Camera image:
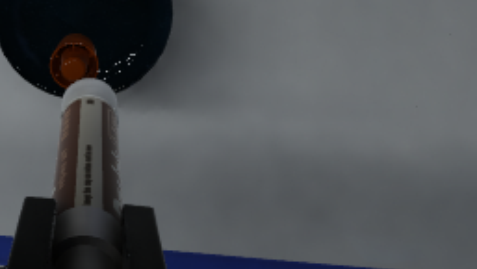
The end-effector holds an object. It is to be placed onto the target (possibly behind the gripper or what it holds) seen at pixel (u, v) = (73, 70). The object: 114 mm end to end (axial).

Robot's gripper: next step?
Tilt the object's back end 4° to the near side, pivoting on its leading end. Move the object 6.2 mm left and 4.6 mm to the near side. Then guide it straight on.
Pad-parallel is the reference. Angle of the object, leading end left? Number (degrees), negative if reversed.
0
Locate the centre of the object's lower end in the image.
(89,103)
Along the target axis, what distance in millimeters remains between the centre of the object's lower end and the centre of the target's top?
Hard to tell at this size: about 3 to 30 mm. A closer look would help.
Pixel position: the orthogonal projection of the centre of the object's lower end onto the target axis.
(71,88)
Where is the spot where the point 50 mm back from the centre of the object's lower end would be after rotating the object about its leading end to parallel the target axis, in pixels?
(88,162)
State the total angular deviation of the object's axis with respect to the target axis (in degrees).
4°
